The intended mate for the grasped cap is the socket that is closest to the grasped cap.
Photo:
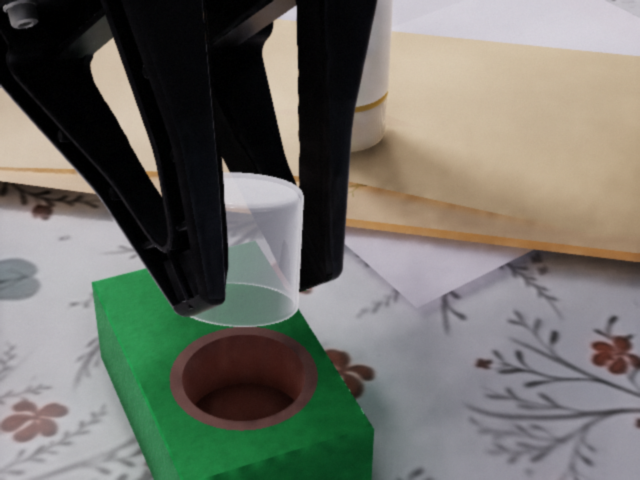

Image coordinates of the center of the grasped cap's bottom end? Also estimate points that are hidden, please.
(236,303)
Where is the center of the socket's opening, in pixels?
(243,376)
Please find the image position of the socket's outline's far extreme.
(242,334)
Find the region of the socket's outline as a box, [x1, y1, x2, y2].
[182, 334, 305, 420]
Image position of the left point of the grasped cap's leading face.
(174,301)
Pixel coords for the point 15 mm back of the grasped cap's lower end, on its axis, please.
(240,235)
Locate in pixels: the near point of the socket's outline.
(245,420)
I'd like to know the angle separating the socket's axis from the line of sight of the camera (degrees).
46
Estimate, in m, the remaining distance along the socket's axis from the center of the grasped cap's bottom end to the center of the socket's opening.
0.0193 m
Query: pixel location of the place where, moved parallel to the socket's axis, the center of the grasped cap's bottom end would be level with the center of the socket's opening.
(238,370)
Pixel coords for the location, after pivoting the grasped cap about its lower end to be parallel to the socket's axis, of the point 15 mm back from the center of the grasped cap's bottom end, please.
(234,247)
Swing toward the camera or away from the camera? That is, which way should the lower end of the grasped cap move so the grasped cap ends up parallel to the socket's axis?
away
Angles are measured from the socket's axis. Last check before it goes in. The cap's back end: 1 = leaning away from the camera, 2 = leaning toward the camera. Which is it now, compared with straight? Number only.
1
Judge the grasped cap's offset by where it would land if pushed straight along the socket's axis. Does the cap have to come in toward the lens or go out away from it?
in
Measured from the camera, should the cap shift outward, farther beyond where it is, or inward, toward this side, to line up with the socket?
Inward
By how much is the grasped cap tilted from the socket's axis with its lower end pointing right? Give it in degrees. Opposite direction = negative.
-5
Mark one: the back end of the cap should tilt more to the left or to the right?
left
